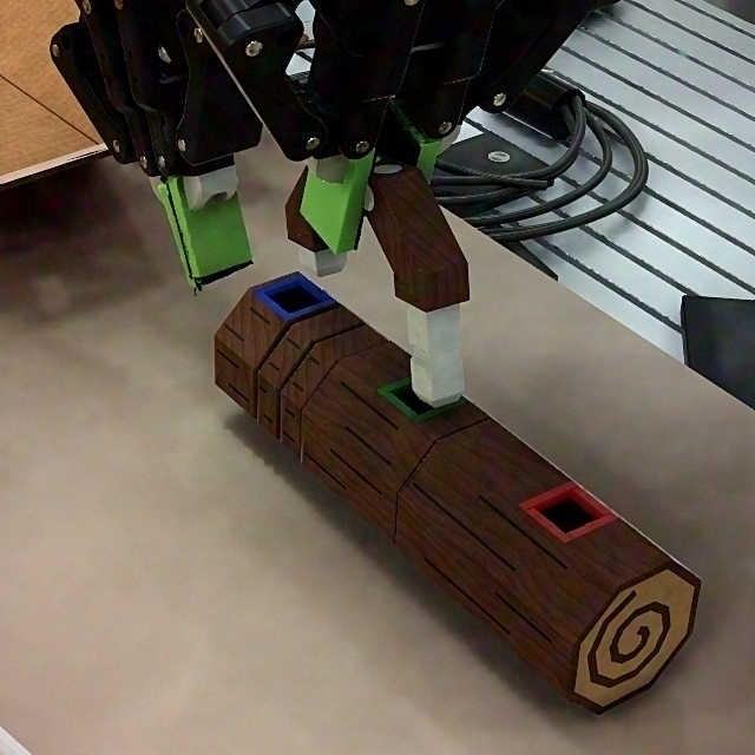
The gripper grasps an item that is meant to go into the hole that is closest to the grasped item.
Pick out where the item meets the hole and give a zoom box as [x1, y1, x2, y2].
[320, 260, 560, 500]
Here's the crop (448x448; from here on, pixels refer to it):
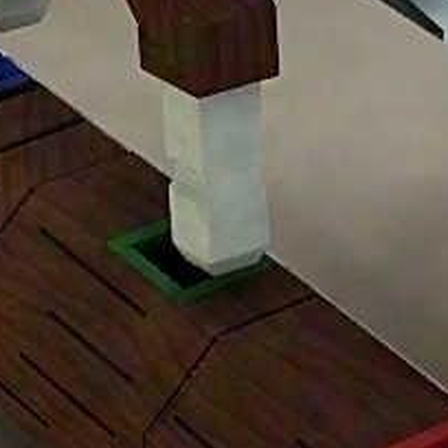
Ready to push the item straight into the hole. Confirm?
Not yet. Tilt the item's tail end 7° to the right and 11° toward the viewer, pivoting on its leading end. Roll it 6° anticlockwise, as seen from its tail end. Shift the item 5 mm to the left and 8 mm away from the viewer. Then slide it straight in.
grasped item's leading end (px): (222, 262)
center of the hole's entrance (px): (191, 252)
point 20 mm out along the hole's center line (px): (197, 154)
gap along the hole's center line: 4 mm
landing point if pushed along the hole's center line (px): (221, 281)
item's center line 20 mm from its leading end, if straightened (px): (228, 162)
